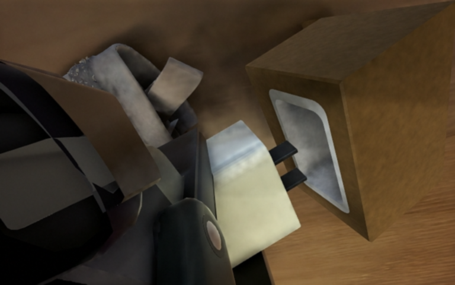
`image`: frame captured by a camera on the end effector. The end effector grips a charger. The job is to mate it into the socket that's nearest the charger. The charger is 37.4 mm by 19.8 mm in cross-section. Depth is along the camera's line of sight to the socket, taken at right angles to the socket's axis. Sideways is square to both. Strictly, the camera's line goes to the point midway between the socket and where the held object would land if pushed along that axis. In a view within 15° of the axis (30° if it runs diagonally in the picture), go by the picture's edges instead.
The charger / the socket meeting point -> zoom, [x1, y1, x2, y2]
[180, 70, 370, 260]
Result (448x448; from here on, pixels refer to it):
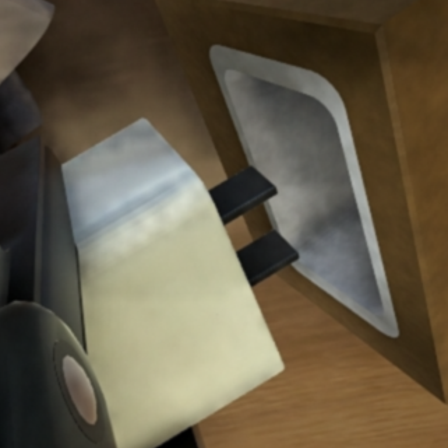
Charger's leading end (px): [276, 212]
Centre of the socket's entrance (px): [304, 196]
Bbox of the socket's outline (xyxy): [218, 65, 387, 324]
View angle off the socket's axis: 66°
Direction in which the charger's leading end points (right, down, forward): [0.86, -0.51, 0.04]
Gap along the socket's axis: 5.5 mm
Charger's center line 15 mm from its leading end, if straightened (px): [188, 277]
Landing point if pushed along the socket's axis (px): [307, 189]
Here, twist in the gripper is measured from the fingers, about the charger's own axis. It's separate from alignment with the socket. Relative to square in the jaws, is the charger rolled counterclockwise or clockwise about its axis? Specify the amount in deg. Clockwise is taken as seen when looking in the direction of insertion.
8° clockwise
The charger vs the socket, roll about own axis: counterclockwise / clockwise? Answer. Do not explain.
Clockwise
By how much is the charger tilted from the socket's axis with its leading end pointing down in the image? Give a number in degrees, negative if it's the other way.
6
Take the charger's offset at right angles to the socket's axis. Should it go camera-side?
No.
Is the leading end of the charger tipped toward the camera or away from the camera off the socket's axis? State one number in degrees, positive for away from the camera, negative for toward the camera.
-6
